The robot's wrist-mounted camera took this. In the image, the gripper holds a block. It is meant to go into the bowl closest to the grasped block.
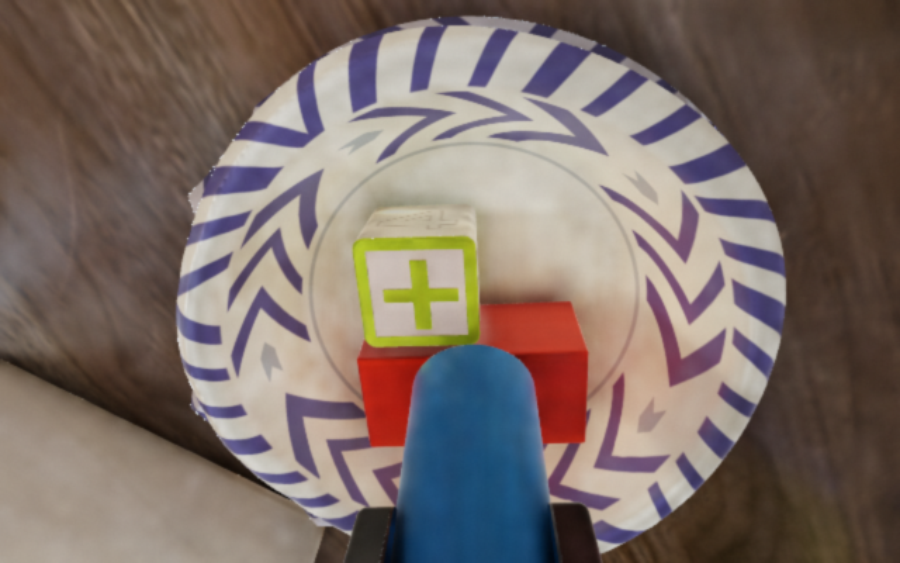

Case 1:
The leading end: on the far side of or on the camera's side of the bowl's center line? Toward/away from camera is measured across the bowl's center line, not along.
Far side
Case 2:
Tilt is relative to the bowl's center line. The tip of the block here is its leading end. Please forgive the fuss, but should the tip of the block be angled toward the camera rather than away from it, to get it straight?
No
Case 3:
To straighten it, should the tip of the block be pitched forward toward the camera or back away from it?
The tip should be pitched back away from the camera.
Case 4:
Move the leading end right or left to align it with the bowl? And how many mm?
Right, 1 mm
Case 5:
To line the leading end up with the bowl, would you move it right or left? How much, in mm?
Right, 1 mm
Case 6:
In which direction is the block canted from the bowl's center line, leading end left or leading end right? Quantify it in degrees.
Left, 1°
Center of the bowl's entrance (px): (476, 357)
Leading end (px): (473, 391)
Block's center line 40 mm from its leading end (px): (473, 543)
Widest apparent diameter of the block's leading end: 122 px
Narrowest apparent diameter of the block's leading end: 91 px
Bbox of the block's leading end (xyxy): [413, 343, 534, 435]
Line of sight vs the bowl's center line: 31°
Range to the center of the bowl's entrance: 14.1 cm
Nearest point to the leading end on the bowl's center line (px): (476, 371)
